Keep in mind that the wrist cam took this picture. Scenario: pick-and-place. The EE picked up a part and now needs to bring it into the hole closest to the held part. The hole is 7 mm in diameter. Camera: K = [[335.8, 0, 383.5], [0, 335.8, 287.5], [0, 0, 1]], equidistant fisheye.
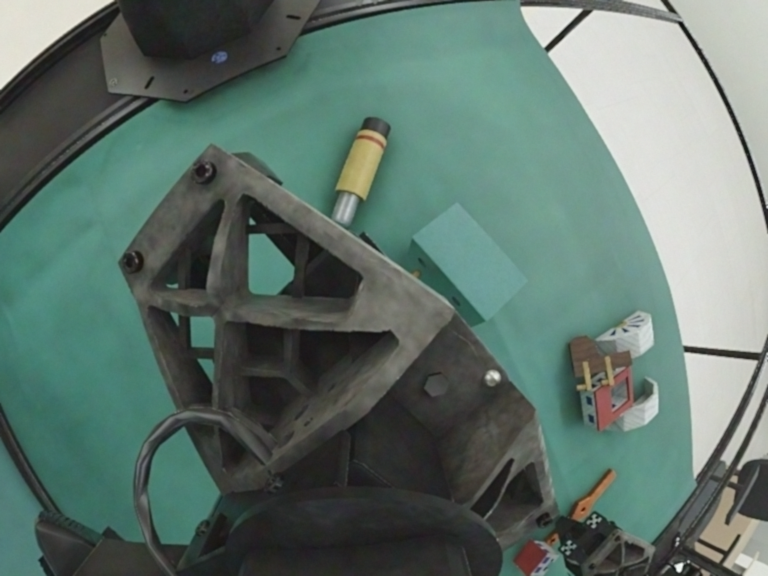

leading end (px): (419, 271)
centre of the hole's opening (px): (422, 262)
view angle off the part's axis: 59.1 degrees
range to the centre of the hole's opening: 19.7 cm
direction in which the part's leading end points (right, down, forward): [0.64, -0.64, 0.42]
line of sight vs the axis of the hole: 72.2 degrees
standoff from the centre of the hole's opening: 4.9 mm
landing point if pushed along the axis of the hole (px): (425, 266)
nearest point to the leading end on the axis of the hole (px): (415, 267)

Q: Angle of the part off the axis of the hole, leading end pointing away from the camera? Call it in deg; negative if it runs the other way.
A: +14.7

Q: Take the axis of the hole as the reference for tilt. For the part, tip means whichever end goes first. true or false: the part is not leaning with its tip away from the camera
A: false

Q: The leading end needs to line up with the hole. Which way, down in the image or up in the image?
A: up

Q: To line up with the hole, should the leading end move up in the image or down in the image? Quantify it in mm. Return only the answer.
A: 2.9 mm up
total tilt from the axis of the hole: 15.8 degrees
